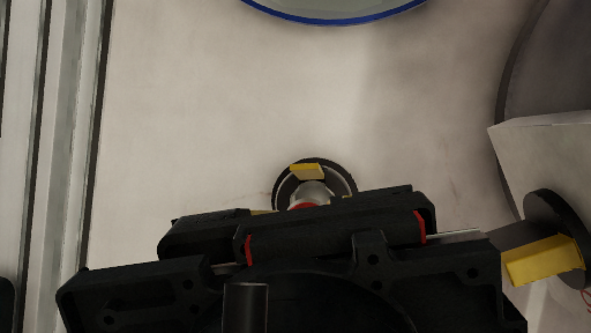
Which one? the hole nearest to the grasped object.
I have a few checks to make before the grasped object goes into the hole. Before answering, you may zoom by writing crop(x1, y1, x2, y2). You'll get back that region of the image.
crop(250, 160, 370, 280)
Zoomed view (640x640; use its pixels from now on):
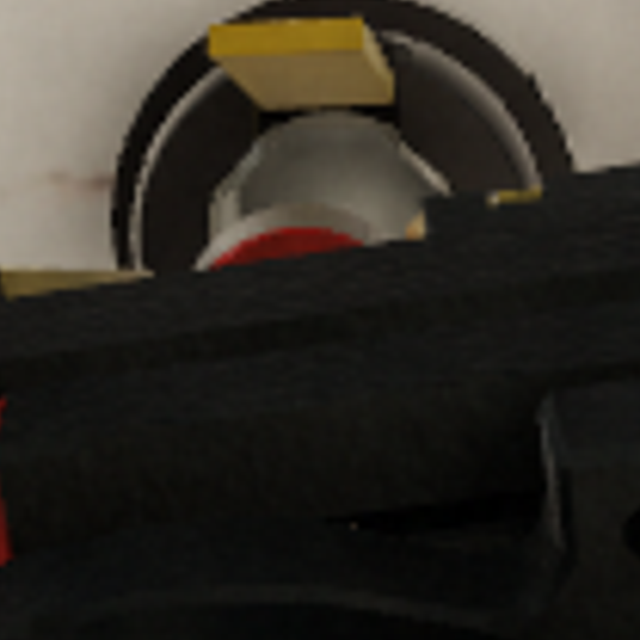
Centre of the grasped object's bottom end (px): (304, 318)
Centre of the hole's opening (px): (334, 262)
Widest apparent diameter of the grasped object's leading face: 243 px
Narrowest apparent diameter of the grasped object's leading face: 227 px
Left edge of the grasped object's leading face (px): (183, 318)
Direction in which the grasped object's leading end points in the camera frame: [0.05, -0.22, 0.97]
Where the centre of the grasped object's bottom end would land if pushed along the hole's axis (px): (333, 261)

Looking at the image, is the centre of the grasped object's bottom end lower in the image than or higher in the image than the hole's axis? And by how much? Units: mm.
0.2 mm higher

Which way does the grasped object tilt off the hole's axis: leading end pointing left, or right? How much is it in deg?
Can't tell exactly from this view: somewhere between 19.0° left and 15.0° right. I'd look again from closer, or from another side.

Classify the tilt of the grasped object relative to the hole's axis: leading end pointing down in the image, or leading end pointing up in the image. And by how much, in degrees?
Unclear from this view: somewhere between 31.0° up and 2.0° down. I'd look again from closer, or from another side.
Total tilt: 10.1°
